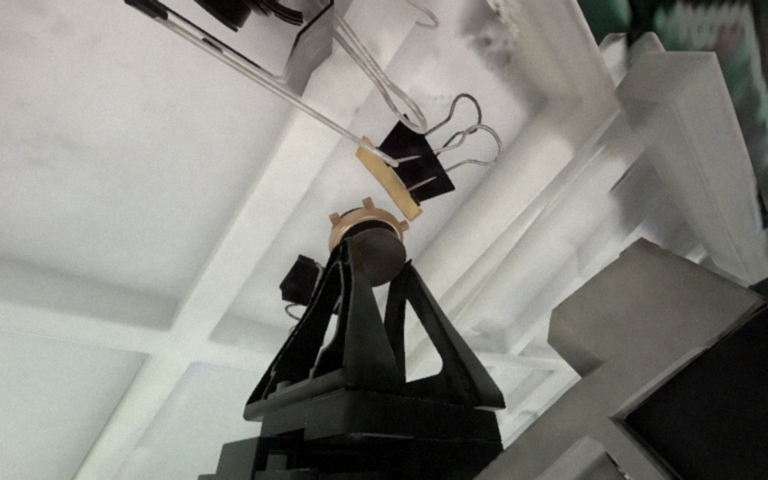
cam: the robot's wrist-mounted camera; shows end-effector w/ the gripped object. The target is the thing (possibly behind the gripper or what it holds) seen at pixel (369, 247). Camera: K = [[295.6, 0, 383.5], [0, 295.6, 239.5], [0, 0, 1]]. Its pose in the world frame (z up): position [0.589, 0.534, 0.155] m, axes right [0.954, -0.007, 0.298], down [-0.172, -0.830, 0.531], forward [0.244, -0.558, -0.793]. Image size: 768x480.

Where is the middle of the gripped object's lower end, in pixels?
[372, 255]
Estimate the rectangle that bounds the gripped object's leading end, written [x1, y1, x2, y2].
[340, 228, 401, 279]
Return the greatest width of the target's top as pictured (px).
73 px
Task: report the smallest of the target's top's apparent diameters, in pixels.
58 px
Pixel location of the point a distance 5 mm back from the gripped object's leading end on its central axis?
[374, 260]
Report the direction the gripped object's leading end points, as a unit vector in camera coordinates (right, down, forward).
[-0.30, -0.54, 0.79]
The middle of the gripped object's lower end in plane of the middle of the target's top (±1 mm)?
no
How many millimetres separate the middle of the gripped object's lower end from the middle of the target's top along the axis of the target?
4 mm
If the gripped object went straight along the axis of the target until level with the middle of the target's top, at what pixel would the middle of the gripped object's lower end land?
[370, 251]
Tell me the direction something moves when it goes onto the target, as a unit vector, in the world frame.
[0.00, 0.00, -1.00]
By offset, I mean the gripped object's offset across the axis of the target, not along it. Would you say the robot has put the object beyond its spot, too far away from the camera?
Yes
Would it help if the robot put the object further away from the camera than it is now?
No
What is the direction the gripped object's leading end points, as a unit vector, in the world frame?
[0.00, 0.01, -1.00]
